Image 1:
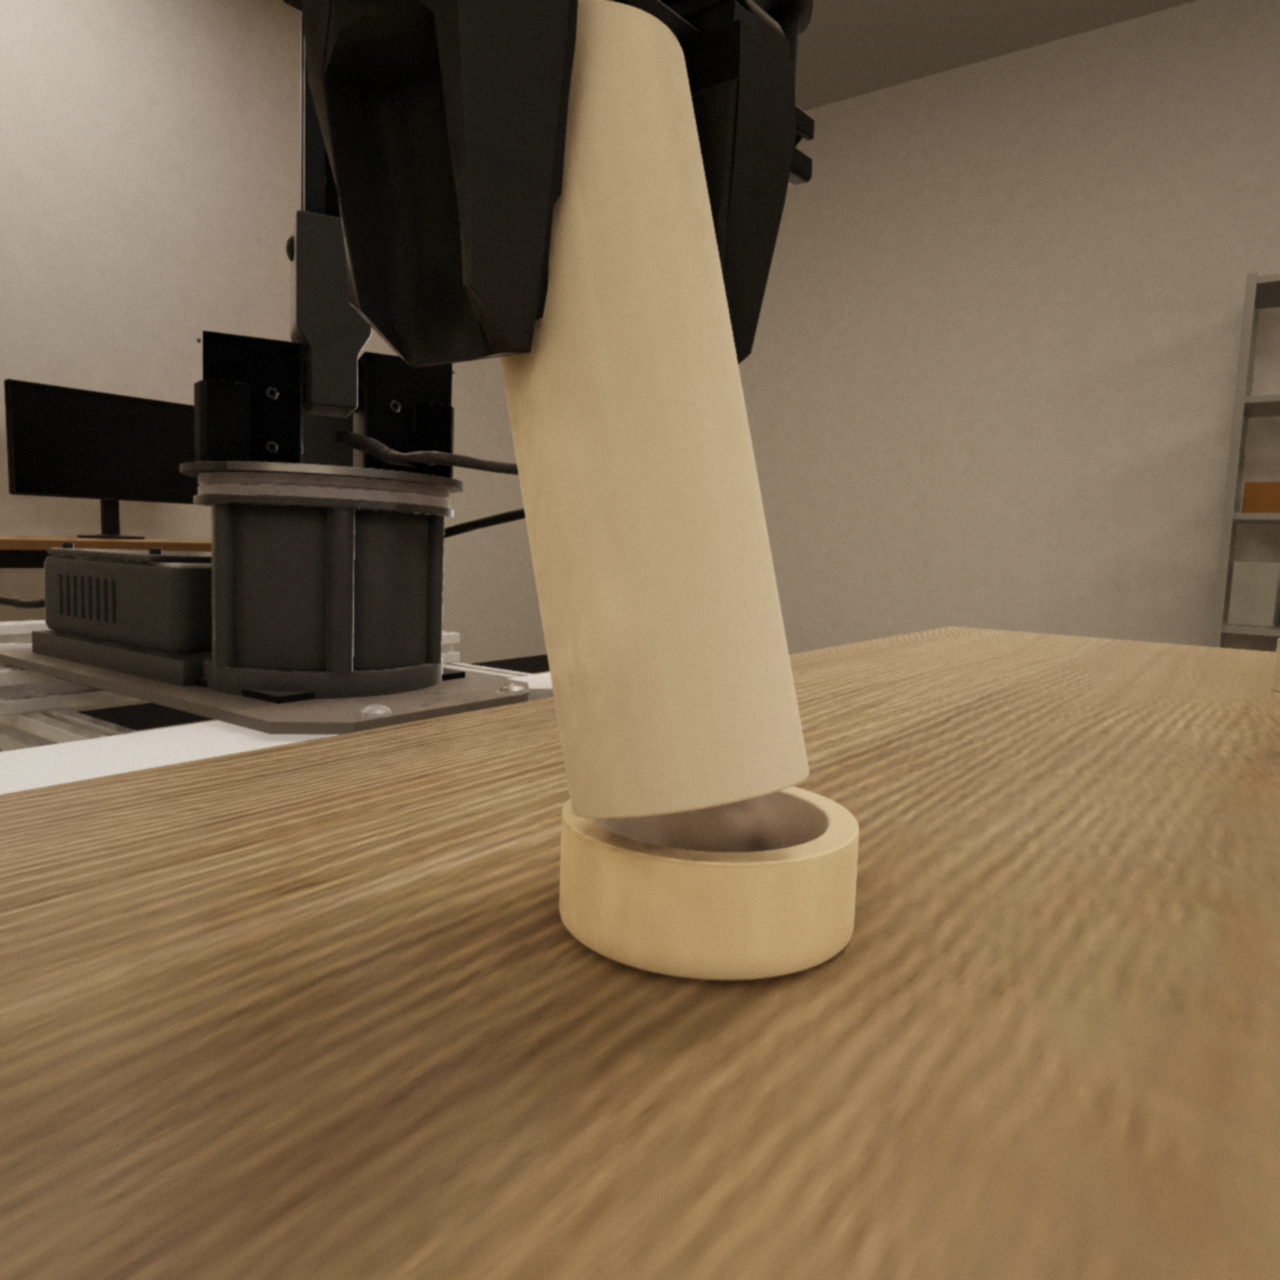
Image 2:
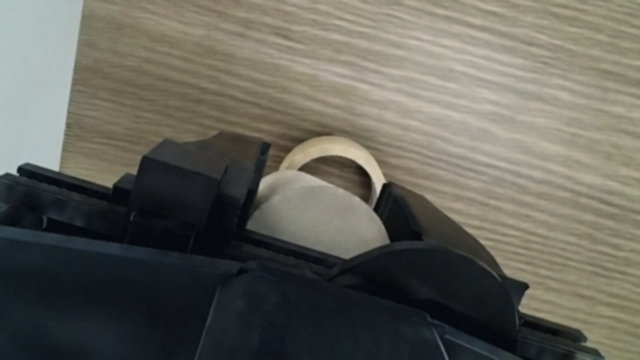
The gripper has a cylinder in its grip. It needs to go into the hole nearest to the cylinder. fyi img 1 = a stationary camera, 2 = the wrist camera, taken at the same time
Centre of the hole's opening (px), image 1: (708, 810)
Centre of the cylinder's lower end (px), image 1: (690, 792)
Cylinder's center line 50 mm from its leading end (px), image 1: (623, 393)
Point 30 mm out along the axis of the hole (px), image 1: (717, 595)
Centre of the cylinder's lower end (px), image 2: (288, 211)
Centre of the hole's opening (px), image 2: (331, 200)
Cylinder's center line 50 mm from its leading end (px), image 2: (299, 232)
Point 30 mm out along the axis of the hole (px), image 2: (337, 231)
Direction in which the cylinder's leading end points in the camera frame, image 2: [-0.11, -0.05, 0.99]
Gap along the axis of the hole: 6.7 mm
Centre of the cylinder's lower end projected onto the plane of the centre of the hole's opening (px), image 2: (289, 205)
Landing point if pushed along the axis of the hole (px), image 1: (688, 845)

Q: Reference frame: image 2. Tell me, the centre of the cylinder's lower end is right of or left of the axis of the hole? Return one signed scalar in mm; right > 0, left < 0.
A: -15.2

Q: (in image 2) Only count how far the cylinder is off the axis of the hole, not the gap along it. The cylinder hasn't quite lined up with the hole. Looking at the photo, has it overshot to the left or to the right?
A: It has overshot to the left.

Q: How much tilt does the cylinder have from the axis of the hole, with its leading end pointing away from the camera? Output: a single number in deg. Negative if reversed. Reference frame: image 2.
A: +13

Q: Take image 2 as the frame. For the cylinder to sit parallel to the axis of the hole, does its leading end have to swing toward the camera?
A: Yes

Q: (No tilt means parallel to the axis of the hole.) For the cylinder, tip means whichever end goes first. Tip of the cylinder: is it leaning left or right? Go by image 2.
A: Left.

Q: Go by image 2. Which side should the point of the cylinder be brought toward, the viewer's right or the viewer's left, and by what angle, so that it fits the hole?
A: The viewer's right, 5°

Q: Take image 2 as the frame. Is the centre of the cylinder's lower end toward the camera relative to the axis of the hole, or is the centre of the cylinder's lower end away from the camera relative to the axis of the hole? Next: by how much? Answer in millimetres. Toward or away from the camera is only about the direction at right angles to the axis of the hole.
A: Away, 0.9 mm

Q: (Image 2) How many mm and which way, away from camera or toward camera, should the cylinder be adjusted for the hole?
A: 0.9 mm toward the camera.

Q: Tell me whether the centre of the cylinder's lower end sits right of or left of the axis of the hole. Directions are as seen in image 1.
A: Left
